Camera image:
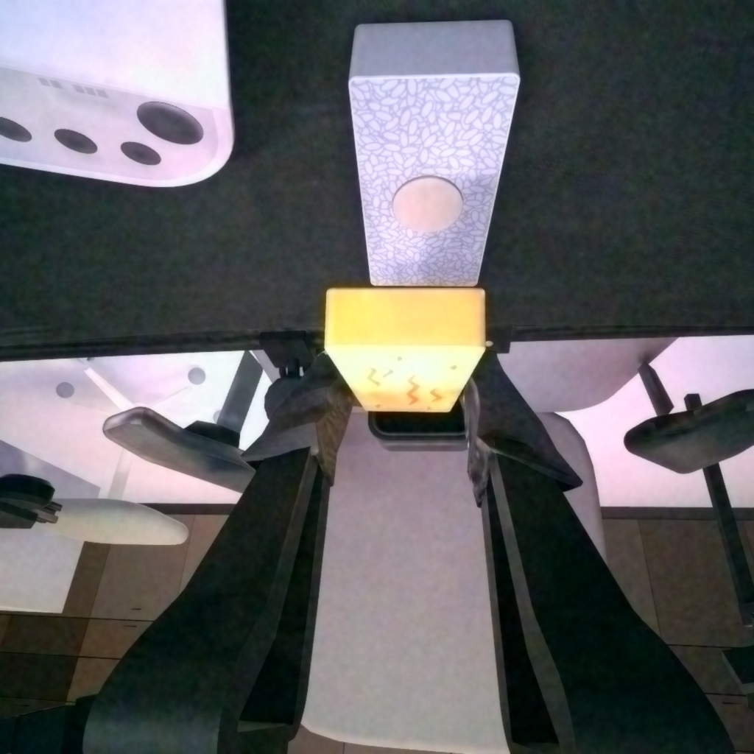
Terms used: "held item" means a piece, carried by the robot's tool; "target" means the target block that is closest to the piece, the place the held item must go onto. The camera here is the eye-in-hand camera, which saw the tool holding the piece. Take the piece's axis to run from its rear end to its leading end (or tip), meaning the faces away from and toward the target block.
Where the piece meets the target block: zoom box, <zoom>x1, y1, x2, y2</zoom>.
<zoom>230, 140, 630, 540</zoom>
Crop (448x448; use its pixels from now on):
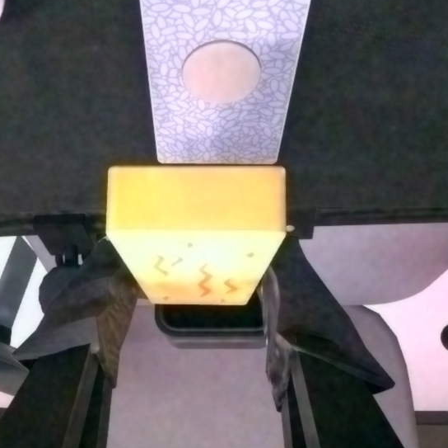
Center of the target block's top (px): (221, 75)
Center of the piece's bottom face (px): (197, 229)
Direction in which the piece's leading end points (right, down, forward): [0.02, -0.98, 0.19]
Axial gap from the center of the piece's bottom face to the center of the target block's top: 43.5 mm
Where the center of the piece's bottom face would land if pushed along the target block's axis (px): (201, 75)
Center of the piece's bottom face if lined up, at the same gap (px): (221, 229)
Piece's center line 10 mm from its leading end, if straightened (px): (196, 272)
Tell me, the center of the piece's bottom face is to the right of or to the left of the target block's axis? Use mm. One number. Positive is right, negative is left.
-4.9
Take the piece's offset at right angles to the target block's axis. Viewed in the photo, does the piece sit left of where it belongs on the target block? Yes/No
Yes
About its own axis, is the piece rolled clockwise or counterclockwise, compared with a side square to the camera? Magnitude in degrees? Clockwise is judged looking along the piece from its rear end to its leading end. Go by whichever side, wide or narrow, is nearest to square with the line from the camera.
1° counterclockwise
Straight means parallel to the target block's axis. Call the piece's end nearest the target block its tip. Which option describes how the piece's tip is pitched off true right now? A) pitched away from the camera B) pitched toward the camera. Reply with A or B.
B
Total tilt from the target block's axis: 18°
